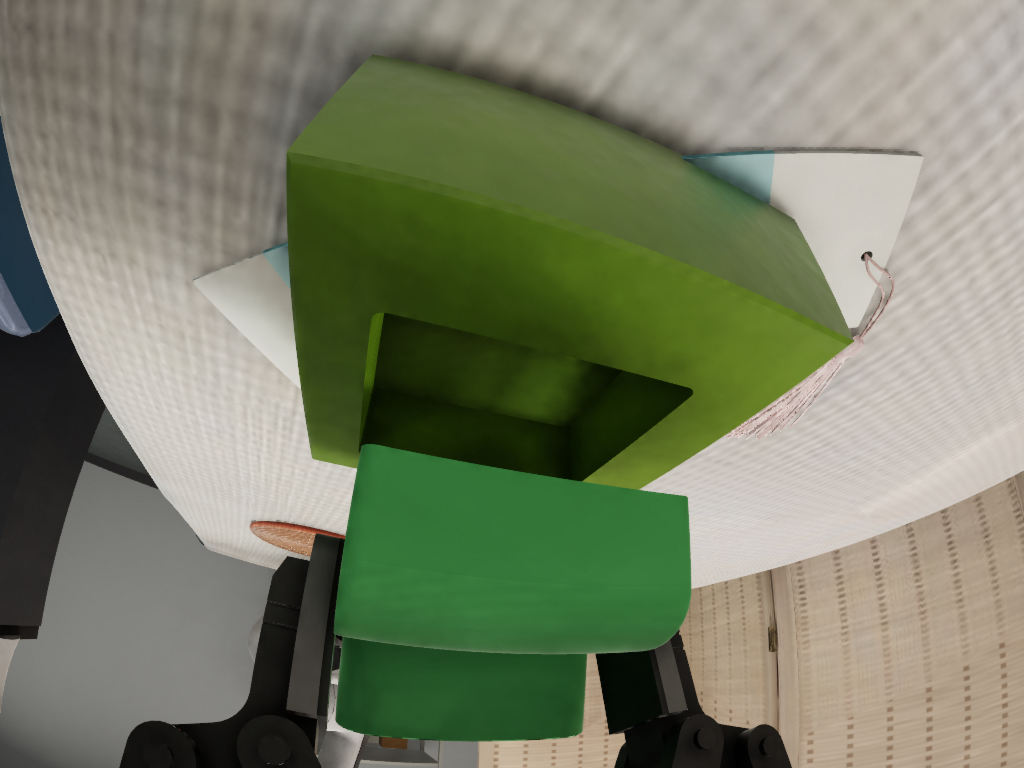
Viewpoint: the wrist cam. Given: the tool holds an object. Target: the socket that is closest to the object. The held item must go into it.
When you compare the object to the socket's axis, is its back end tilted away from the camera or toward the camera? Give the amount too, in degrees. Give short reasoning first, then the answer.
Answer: If it were straight, the object would be seen about 73° from end-on
It's seen about 77° from end-on
Its back end leans 77 - 73 = 4° away from the camera, so its leading end points toward the camera
=> Away, 4 degrees
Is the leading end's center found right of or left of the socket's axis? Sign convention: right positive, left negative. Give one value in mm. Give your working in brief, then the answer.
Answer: Leading end at [493, 512], socket at [500, 429]
Gap along the axis ≈ 18.9 mm
Pushed straight in, it lands at [498, 439]
Its miss has a component of 0.8 px left
Scale that way ≈ 4.1 px/mm
Offset = 0.8 / 4.1 = 0.2 mm
=> -0.2
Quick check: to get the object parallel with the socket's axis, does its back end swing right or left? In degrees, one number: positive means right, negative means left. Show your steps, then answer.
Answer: Leading end at [493, 512]
50 mm back along its center line: [477, 726]
If it were straight, that would be at [479, 729]
The difference has a component of 2.2 px left
At about 4.73 px/mm, that's 2.2 / 4.73 = 0.5 mm
Its back end leans asin(0.5 / 50) = 1° that way, so its leading end points right
=> 1
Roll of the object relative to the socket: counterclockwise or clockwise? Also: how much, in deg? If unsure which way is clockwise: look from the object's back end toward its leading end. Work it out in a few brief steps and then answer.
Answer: Across its leading end, its midline runs from [355, 488] to [612, 526]
Matched to the socket, that would run from [355, 489] to [613, 526]
So it's rolled about 2° clockwise
=> Clockwise, 2 degrees
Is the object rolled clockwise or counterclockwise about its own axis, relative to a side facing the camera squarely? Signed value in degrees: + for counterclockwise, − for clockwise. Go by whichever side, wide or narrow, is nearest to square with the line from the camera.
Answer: -17
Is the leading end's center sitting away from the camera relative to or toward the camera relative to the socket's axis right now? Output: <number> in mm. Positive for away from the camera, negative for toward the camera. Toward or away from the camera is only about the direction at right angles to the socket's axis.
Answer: 5.6
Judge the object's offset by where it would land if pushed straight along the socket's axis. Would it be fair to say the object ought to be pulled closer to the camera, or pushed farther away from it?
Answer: pulled
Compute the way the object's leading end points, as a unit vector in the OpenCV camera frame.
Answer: [0.06, -0.87, 0.48]
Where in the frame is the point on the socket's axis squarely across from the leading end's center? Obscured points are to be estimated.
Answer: [494, 505]
